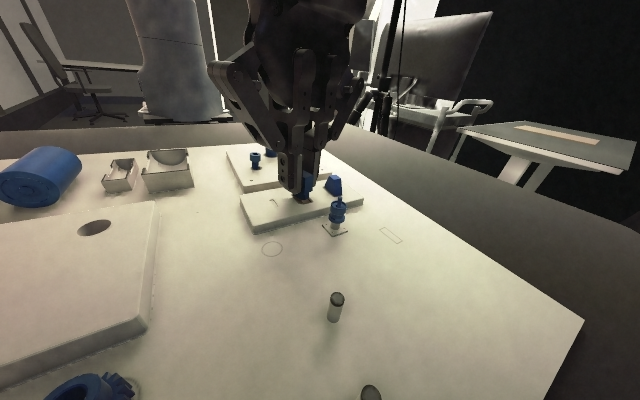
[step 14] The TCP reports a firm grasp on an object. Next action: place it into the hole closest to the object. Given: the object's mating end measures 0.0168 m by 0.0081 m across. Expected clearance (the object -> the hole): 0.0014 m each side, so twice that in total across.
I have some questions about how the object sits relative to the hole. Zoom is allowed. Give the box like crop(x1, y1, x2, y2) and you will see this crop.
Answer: crop(260, 150, 360, 250)
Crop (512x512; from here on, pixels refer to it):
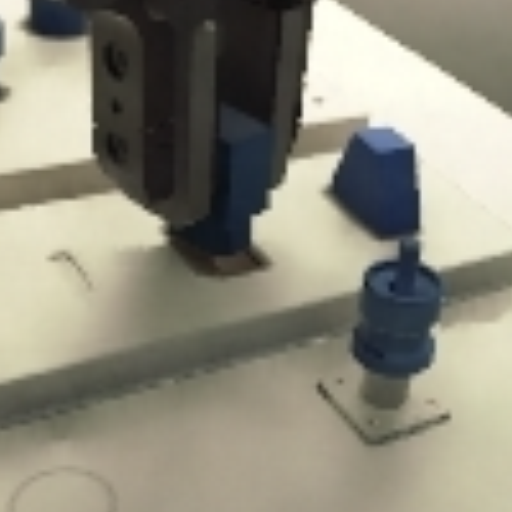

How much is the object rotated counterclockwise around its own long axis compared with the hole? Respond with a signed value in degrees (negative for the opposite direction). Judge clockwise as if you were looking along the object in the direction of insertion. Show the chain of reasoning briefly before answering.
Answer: Across its bottom, its midline runs from (174, 221) to (237, 254)
Matched to the hole, that would run from (187, 217) to (224, 258)
So it's rolled about 22° counterclockwise
=> +22

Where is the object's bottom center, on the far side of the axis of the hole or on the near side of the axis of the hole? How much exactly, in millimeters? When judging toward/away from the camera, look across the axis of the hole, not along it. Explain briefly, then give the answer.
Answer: Bottom at (205, 237), hole at (212, 244)
Gap along the axis ≈ 0.7 mm
Pushed straight in, it lands at (205, 240)
Its miss has a component of 3.1 px to the far side
Scale that way ≈ 2.74 px/mm
Offset = 3.1 / 2.74 = 1.1 mm
=> Far side, 1.1 mm
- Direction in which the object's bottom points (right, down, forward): [-0.09, 0.85, 0.53]
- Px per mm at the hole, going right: 5.2
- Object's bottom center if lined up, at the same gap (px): (212, 241)
